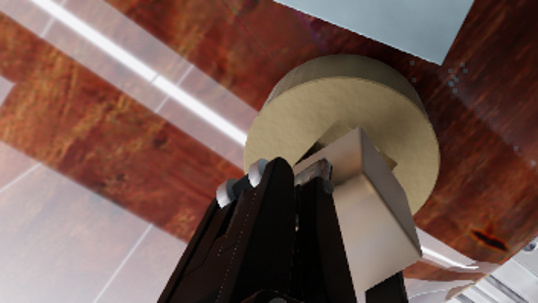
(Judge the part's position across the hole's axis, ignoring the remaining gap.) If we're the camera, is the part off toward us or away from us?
toward us

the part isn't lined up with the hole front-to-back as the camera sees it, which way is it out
forward, toward the camera

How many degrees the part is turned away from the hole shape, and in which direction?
17° clockwise

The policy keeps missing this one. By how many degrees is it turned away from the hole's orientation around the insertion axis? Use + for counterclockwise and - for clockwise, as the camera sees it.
-17°

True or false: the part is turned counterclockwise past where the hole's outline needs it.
False

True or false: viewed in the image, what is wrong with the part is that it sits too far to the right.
True

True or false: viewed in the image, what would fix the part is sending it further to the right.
False

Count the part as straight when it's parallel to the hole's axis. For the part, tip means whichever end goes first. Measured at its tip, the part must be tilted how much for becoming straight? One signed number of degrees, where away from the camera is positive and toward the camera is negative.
-9°
